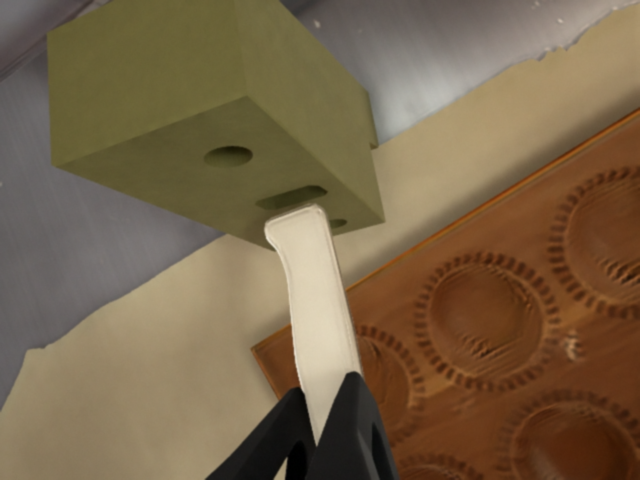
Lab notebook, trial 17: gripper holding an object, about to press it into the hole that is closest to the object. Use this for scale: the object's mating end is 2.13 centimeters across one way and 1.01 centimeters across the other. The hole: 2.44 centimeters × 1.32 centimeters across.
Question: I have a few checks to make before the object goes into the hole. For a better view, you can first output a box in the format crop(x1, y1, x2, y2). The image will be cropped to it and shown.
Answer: crop(140, 130, 460, 450)
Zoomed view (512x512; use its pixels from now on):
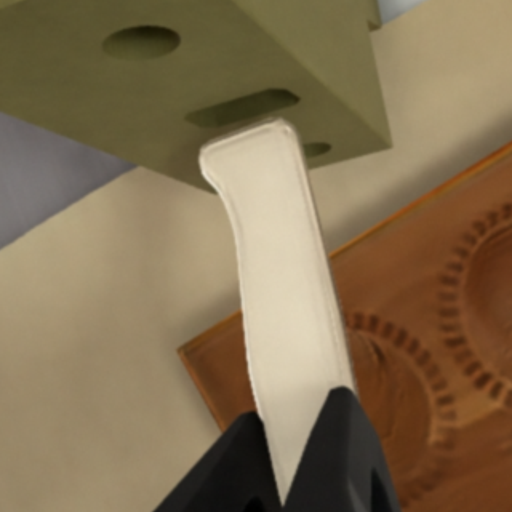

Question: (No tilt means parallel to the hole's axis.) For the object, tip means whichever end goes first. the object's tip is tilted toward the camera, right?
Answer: no

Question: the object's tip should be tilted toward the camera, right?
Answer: yes

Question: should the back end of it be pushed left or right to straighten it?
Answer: left

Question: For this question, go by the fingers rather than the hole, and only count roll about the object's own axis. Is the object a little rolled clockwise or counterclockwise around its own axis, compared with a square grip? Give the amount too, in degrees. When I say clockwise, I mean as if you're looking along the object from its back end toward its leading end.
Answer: 1° clockwise

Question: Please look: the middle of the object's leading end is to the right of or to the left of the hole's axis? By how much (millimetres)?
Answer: 0.2 mm right

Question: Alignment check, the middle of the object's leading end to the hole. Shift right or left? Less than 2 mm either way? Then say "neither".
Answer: neither
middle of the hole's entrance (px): [242, 109]
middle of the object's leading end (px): [246, 133]
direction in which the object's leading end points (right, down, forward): [-0.20, -0.91, 0.36]
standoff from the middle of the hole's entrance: 5.5 mm
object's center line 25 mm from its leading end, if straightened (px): [265, 248]
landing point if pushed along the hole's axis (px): [243, 108]
